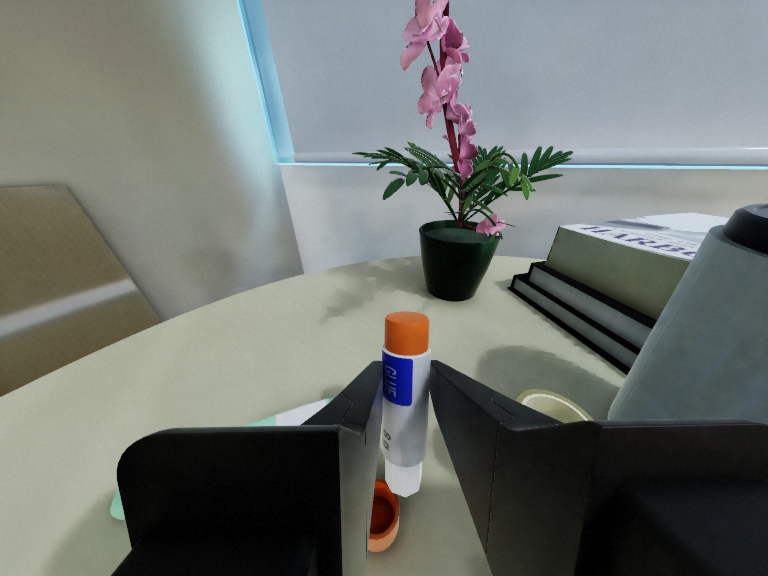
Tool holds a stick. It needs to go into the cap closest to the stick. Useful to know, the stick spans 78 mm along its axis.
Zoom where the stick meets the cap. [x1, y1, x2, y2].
[260, 326, 510, 576]
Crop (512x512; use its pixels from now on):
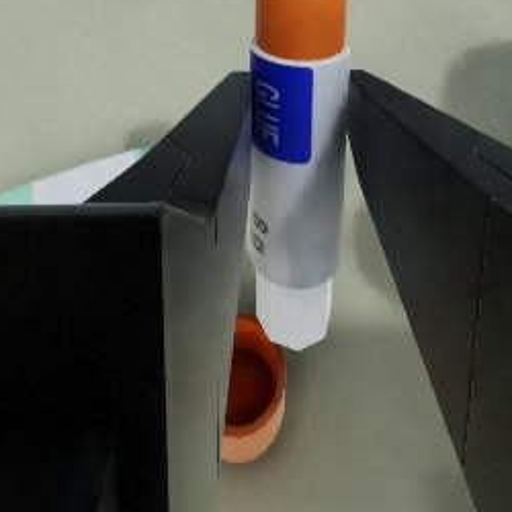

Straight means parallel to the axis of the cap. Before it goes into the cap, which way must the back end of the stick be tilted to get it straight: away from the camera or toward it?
The back end must be tilted 22° toward the camera.

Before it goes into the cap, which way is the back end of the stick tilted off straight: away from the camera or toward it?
The back end is tilted 22° away from the camera.

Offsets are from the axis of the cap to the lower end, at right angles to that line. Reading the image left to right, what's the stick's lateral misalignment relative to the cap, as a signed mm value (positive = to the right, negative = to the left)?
+12 mm

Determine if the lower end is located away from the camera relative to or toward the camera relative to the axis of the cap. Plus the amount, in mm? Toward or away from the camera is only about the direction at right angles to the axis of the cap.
away, 8 mm

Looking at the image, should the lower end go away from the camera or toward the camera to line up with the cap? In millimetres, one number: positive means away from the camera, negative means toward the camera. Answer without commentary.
-8
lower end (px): (293, 312)
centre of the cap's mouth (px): (237, 369)
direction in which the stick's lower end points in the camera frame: [-0.01, 0.99, 0.16]
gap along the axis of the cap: 8 mm
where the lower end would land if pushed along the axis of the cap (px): (292, 327)
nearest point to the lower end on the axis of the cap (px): (236, 354)
